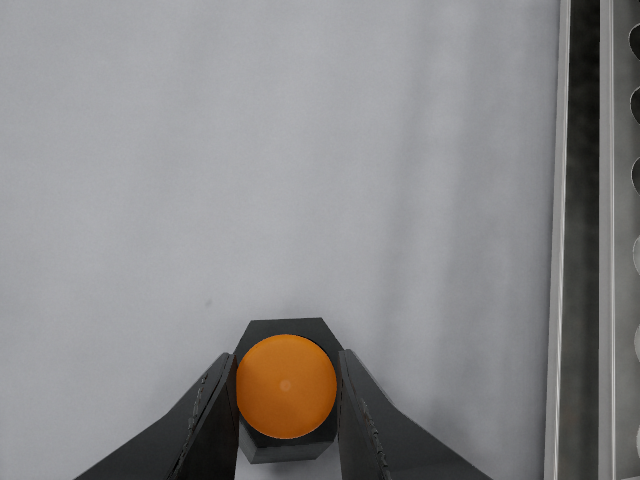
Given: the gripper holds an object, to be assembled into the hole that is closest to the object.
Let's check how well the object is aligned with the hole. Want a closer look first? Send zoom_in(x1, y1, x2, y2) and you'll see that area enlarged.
zoom_in(200, 260, 420, 480)
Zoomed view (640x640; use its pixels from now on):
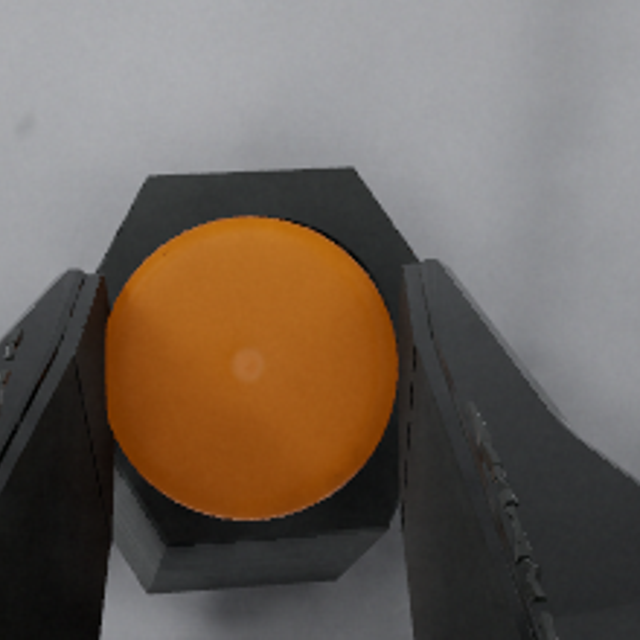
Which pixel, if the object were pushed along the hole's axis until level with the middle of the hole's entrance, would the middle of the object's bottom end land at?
(237, 410)
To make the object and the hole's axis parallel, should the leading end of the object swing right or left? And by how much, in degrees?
8 degrees left
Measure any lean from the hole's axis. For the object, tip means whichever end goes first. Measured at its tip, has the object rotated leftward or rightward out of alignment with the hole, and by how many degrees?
Rightward, 8°
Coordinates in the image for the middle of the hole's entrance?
(264, 346)
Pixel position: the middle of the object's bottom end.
(255, 370)
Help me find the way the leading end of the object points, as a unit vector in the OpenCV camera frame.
[0.00, 0.24, 0.97]
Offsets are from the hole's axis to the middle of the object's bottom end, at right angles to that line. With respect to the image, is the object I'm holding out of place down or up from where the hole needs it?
down
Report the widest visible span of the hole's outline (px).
270
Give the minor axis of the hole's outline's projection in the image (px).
264
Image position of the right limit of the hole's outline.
(397, 351)
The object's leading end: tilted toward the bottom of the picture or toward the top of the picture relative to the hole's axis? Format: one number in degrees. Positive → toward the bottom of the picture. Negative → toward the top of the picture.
-10
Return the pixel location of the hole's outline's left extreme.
(129, 342)
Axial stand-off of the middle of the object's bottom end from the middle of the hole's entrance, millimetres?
Can't tell exactly from nearly end-on: about 3 to 22 mm. A look from the side would settle it.
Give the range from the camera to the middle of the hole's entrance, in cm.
17.2 cm
